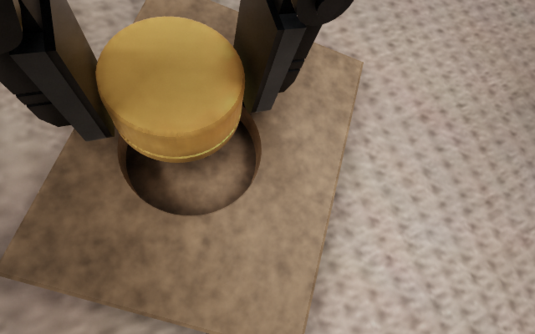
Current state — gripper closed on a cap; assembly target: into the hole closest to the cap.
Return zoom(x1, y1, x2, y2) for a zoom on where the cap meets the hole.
zoom(0, 0, 320, 320)
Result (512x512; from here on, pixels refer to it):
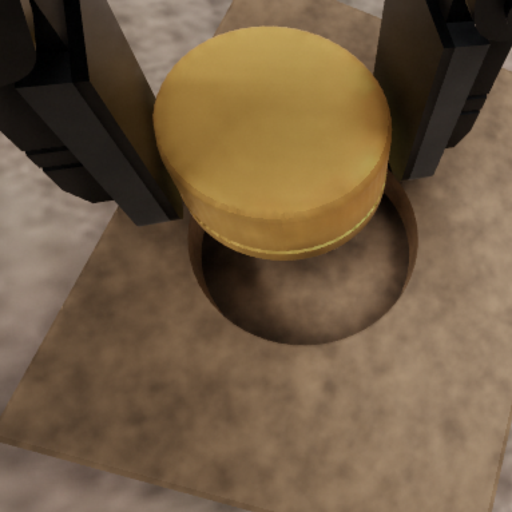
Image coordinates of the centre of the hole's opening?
(308, 233)
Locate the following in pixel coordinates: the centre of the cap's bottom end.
(286, 168)
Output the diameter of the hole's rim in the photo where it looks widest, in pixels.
230 px
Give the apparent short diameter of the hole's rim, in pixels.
210 px
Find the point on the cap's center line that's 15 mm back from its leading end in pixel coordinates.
(279, 122)
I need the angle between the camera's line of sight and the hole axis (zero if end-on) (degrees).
19.7 deg
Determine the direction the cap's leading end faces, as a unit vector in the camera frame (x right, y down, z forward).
[-0.18, 0.34, 0.92]
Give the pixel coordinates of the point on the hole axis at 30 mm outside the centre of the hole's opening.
(303, 163)
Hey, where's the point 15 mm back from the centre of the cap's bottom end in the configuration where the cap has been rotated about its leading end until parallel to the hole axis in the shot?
(280, 128)
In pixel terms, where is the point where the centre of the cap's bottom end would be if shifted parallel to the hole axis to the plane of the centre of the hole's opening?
(287, 176)
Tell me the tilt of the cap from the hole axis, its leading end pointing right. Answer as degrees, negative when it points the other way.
0.7
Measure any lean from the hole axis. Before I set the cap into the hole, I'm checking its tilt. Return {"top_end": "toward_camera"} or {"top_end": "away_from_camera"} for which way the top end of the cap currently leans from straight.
{"top_end": "away_from_camera"}
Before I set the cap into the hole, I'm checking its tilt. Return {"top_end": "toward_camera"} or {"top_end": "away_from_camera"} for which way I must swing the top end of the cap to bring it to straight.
{"top_end": "toward_camera"}
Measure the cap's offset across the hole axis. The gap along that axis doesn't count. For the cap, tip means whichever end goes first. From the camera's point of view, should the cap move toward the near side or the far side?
Toward the near side.
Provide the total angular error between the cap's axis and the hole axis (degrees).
4.5 deg
